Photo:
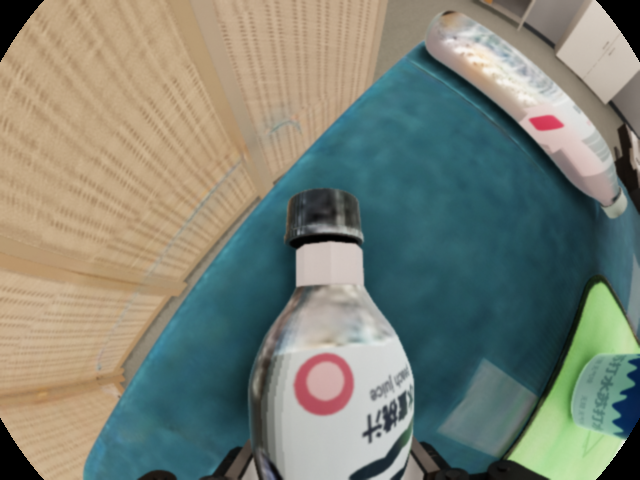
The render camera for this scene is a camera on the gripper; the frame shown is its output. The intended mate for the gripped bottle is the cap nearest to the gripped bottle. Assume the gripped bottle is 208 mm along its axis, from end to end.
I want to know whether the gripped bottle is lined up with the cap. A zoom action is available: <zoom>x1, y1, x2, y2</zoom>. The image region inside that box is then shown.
<zoom>150, 140, 490, 480</zoom>
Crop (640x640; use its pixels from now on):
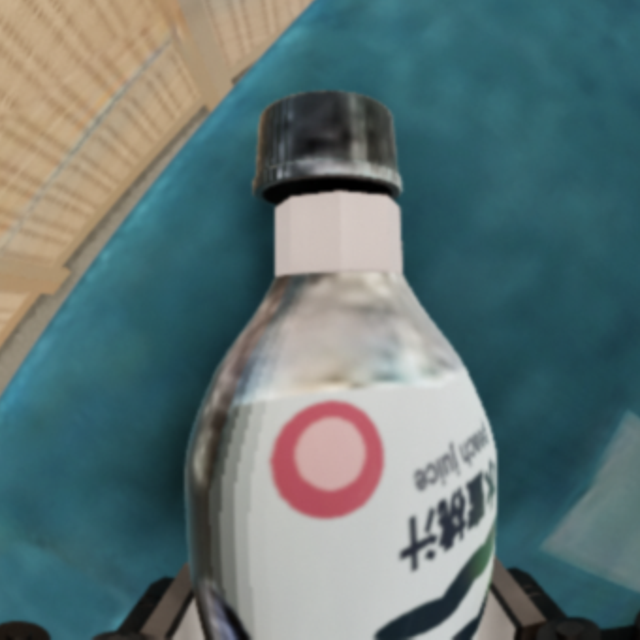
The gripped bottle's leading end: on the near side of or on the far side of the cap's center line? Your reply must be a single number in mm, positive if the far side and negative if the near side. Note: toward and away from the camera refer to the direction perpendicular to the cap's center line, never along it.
0.8
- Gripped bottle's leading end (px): [337, 207]
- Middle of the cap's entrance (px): [327, 195]
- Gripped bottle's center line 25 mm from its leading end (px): [339, 319]
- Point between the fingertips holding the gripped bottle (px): [341, 599]
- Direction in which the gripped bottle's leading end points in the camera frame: [-0.01, -0.96, 0.27]
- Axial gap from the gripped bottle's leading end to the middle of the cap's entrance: 2.5 mm
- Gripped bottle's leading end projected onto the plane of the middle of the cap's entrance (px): [337, 196]
